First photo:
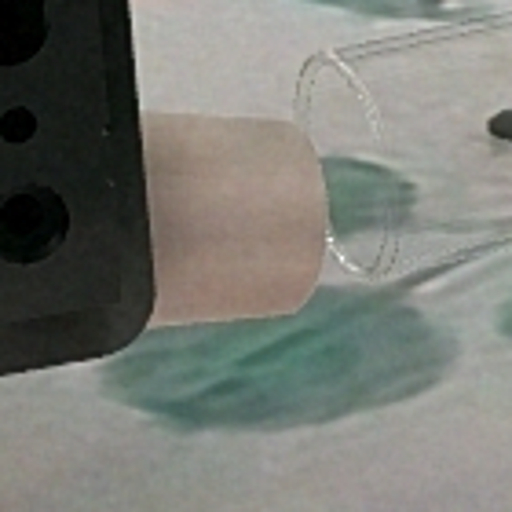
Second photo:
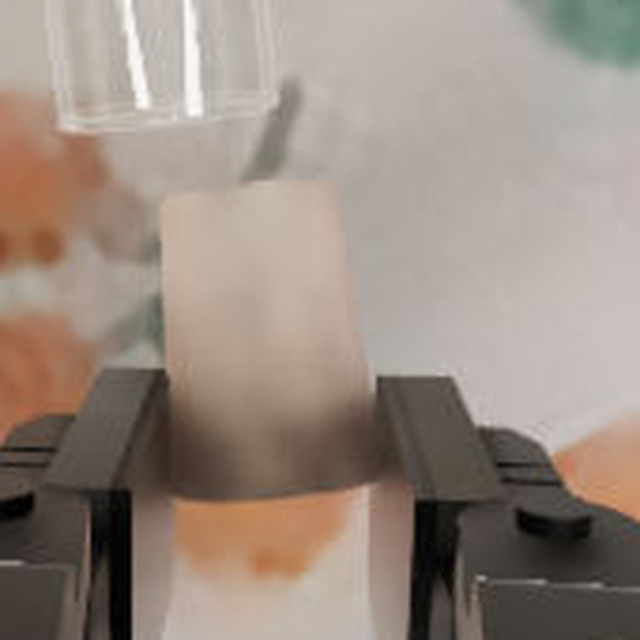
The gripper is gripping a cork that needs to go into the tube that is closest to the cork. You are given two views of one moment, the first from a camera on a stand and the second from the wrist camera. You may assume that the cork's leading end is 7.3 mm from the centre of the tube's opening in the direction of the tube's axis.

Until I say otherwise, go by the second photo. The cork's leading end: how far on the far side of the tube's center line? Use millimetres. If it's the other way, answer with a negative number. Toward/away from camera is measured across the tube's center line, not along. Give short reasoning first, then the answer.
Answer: The second photo: leading end at x=247, y=190, tube at x=169, y=117
The first photo: leading end at x=289, y=216, tube at x=339, y=167
Let g be the gap along the axis, d the offset away from the second photo's camera, and s the offset to the right in the second photo
s ≈ 6.2 mm
In the second photo it looks 7.3 mm out along the axis: 1.0 g - 0.07 d = 7.3
In the first photo it looks 3.0 mm across the axis (down is positive): 0.9 d + 0.44 s = 3.0
Solving: g = 7.3 mm, d = 0.3 mm
So: 0.3
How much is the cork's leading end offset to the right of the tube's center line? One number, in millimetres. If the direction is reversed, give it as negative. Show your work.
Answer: Leading end at x=247, y=190, tube at x=169, y=117
Gap along the axis ≈ 7.3 mm
Pushed straight in, it lands at x=239, y=109
Its miss has a component of 69.9 px right
Scale that way ≈ 11.22 px/mm
Offset = 69.9 / 11.22 = 6.2 mm
So: 6.2
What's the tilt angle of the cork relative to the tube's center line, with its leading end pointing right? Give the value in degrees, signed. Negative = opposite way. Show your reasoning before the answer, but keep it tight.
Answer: Leading end at x=247, y=190
20 mm back along its center line: x=269, y=410
If it were straight, that would be at x=270, y=403
The difference has a component of 2.6 px left
At about 10.91 px/mm, that's 2.6 / 10.91 = 0.2 mm
Its rear end leans asin(0.2 / 20) = 1° that way, so its leading end points right
So: 1
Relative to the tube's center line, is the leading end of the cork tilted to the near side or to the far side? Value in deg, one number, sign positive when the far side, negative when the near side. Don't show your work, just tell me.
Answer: 12
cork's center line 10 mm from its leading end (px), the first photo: x=177, y=218
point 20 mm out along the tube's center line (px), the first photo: x=116, y=217
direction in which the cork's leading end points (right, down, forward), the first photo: [0.90, 0.01, 0.43]
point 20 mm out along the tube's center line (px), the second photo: x=194, y=335
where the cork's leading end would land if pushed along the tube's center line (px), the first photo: x=370, y=198
